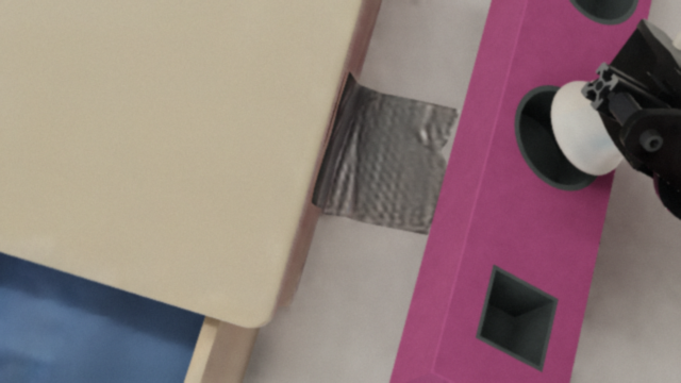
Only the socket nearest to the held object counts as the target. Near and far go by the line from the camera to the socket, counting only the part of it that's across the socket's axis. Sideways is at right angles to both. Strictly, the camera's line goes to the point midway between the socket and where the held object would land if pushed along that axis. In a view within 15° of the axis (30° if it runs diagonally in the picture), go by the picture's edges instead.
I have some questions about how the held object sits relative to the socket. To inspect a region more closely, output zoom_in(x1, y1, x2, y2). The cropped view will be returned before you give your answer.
zoom_in(440, 20, 630, 210)
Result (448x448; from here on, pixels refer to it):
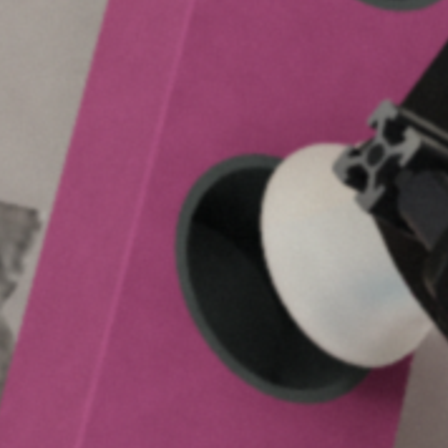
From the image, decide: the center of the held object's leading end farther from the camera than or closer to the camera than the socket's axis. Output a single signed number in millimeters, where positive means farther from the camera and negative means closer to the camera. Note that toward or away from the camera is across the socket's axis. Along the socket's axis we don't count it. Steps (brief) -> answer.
Leading end at x=341, y=258, socket at x=282, y=277
Gap along the axis ≈ 8.0 mm
Pushed straight in, it lands at x=303, y=278
Its miss has a component of 18.7 px farther from the camera
Scale that way ≈ 5.7 px/mm
Offset = 18.7 / 5.7 = 3.3 mm
Answer: +3.3
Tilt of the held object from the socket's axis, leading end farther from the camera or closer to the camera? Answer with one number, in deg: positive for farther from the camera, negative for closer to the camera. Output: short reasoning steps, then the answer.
If it were straight, the held object would be seen about 44° from end-on
It's seen about 51° from end-on
Its tail end leans 51 - 44 = 7° farther from the camera, so its leading end points closer to the camera
Answer: -7
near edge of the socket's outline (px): x=204, y=319
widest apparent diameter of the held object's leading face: 232 px
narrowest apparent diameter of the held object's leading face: 148 px
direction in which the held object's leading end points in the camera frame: [-0.61, 0.29, 0.74]
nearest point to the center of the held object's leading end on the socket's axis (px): x=320, y=257
